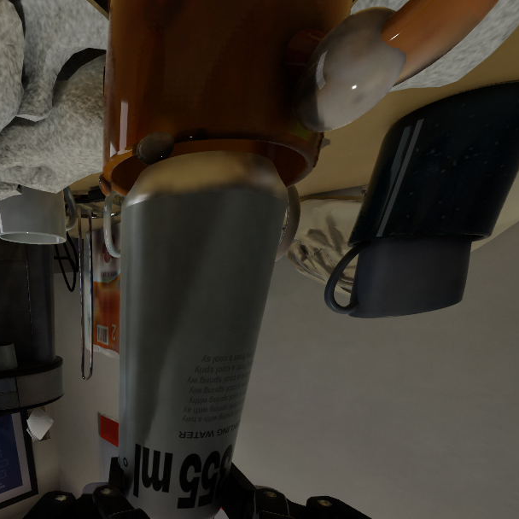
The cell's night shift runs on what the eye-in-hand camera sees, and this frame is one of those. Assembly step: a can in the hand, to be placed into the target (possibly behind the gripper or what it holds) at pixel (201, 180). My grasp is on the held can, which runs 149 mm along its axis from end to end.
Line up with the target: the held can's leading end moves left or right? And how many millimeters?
left, 0.6 mm
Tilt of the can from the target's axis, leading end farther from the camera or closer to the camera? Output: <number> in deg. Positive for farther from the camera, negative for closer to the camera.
-1
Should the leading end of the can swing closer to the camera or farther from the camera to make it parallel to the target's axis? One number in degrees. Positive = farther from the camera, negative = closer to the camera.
1
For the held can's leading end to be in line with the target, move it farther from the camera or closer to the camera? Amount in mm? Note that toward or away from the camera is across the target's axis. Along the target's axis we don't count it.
farther, 31.4 mm
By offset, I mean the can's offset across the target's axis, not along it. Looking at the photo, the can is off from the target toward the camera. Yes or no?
Yes
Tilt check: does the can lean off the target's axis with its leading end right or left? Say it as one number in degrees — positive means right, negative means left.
-1
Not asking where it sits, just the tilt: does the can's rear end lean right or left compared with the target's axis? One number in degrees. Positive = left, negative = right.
-1
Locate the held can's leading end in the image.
[203, 175]
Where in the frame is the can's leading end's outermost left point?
[137, 180]
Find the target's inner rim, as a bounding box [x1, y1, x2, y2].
[110, 138, 304, 203]
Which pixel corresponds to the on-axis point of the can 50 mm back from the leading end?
[186, 325]
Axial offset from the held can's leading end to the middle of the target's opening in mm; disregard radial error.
6.8 mm
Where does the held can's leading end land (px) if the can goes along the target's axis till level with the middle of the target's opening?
[206, 149]
